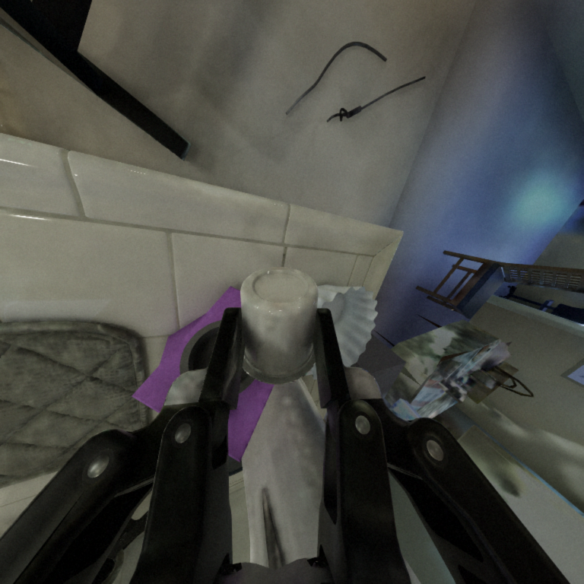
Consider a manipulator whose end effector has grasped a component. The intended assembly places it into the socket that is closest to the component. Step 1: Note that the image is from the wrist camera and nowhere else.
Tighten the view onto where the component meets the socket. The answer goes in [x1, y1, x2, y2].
[160, 180, 420, 440]
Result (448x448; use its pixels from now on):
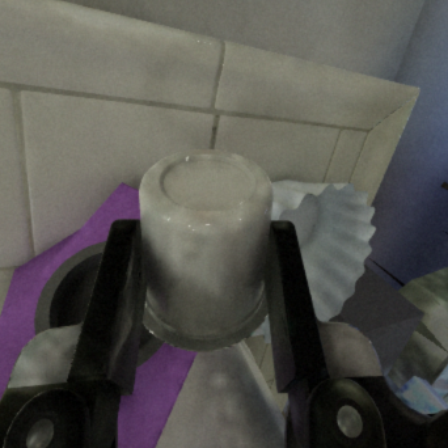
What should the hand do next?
Swing the component's back end 16° toward the camera, pivoting on its leading end. Shift the component 36.7 mm left and 14.5 mm away from the camera. Then guide it straight in.
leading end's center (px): (204, 280)
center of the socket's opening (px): (111, 300)
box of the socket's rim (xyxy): [49, 249, 167, 363]
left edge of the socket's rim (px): (48, 316)
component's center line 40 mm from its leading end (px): (207, 193)
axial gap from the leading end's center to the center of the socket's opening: 38.9 mm
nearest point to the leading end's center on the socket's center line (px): (92, 267)
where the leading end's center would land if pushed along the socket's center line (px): (197, 310)
